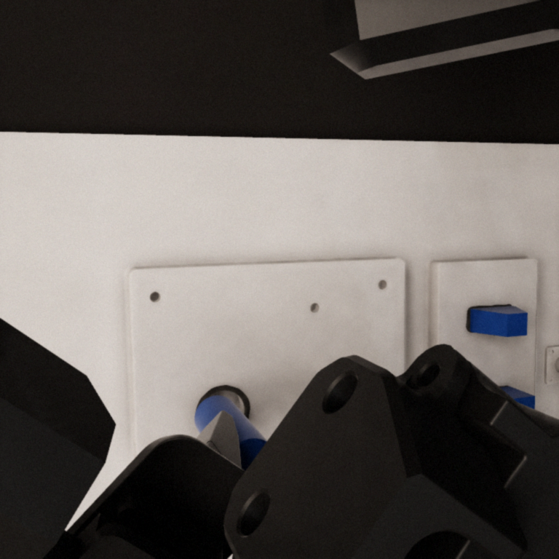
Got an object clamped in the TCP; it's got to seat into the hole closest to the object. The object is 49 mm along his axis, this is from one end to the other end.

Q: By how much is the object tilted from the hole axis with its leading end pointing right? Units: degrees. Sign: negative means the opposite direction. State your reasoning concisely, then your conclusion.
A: Leading end at (216, 416)
30 mm back along its center line: (236, 443)
If it were straight, that would be at (236, 444)
The difference has a component of 0.1 px left
At about 3.05 px/mm, that's 0.1 / 3.05 = 0.0 mm
Its rear end leans asin(0.0 / 30) = 0° that way
Answer: 0
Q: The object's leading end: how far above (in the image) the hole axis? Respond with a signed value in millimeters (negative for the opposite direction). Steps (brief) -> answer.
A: Leading end at (216, 416), hole at (222, 412)
Gap along the axis ≈ 6.7 mm
Pushed straight in, it lands at (212, 411)
Its miss has a component of 2.4 px up in the image
Scale that way ≈ 2.59 px/mm
Offset = 2.4 / 2.59 = 0.9 mm
Answer: 0.9
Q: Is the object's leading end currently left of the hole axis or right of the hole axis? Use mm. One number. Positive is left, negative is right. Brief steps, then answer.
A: Leading end at (216, 416), hole at (222, 412)
Gap along the axis ≈ 6.7 mm
Pushed straight in, it lands at (212, 411)
Its miss has a component of 10.9 px left
Scale that way ≈ 2.62 px/mm
Offset = 10.9 / 2.62 = 4.2 mm
Answer: 4.2
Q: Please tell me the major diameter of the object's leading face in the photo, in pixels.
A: 45 px
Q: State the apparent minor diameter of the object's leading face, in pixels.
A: 41 px
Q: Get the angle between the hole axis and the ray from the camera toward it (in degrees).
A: 21°
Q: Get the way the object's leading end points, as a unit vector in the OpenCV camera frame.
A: [-0.31, -0.09, 0.95]
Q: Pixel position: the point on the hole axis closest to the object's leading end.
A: (227, 417)
